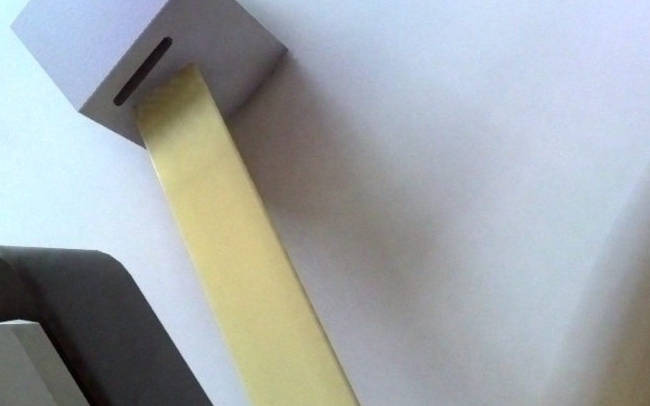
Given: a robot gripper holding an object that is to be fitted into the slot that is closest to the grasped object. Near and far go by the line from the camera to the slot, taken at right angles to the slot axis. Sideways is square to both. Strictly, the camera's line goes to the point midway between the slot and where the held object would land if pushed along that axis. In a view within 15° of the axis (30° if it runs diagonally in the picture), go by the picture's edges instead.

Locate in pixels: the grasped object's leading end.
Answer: [163, 87]

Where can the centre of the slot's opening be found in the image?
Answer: [142, 71]

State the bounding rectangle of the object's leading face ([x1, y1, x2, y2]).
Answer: [131, 62, 196, 111]

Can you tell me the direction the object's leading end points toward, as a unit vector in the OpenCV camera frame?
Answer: [-0.36, -0.79, 0.50]

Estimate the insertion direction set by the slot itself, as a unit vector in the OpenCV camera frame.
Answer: [-0.56, -0.67, 0.48]

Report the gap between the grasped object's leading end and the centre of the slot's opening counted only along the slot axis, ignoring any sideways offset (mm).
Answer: 4.9 mm

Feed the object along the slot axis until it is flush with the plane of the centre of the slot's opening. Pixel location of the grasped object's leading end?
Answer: [155, 78]

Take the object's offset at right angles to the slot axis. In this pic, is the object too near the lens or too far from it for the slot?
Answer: Too far

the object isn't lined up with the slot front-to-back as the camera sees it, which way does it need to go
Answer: forward, toward the camera

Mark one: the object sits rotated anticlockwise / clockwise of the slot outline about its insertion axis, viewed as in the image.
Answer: clockwise

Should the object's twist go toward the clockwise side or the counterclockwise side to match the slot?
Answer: counterclockwise

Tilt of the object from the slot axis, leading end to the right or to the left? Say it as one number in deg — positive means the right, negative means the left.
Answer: 13

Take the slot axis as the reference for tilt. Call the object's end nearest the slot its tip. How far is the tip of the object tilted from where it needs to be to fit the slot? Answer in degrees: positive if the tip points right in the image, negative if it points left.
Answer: +13°

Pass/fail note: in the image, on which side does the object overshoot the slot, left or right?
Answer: Right
